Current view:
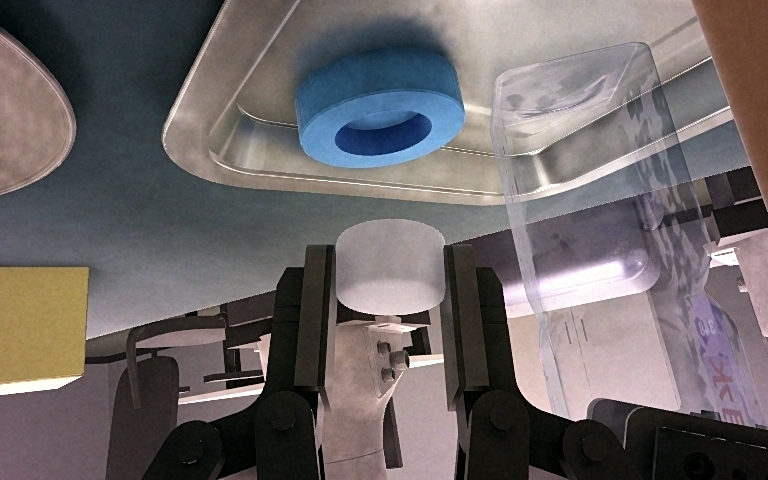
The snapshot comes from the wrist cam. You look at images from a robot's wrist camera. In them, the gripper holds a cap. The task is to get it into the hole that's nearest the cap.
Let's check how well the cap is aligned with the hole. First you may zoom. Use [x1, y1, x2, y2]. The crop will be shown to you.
[200, 20, 520, 340]
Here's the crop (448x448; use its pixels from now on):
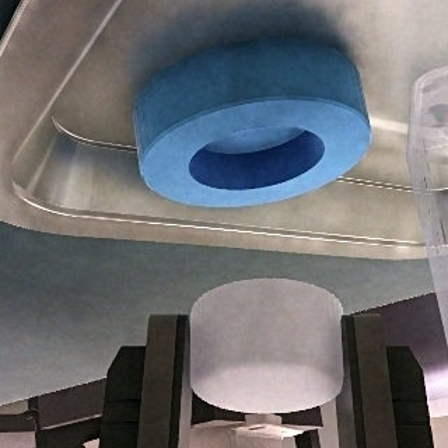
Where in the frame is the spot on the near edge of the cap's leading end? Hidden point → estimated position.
(262, 277)
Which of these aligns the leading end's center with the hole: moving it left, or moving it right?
right
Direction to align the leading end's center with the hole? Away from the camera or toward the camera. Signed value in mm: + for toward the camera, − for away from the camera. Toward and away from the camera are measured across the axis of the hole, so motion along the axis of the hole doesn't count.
-12.1
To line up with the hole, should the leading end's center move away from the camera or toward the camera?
away
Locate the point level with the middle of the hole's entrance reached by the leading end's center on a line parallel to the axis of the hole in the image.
(238, 138)
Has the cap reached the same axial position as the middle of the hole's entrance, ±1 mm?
no
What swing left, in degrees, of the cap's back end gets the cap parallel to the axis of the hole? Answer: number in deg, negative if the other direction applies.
-7.5
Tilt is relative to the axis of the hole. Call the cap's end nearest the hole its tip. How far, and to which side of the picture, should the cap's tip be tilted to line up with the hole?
7.5° to the left
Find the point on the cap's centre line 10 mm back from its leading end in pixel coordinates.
(267, 361)
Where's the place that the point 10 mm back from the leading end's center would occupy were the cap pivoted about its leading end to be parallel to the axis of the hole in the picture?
(275, 363)
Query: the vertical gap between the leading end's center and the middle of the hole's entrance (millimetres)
37.7
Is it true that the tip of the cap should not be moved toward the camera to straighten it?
No
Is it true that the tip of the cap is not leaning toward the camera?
Yes
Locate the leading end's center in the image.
(266, 313)
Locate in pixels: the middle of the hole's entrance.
(256, 160)
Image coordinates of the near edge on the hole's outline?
(252, 128)
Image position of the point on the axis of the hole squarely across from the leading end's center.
(284, 324)
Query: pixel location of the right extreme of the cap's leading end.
(343, 309)
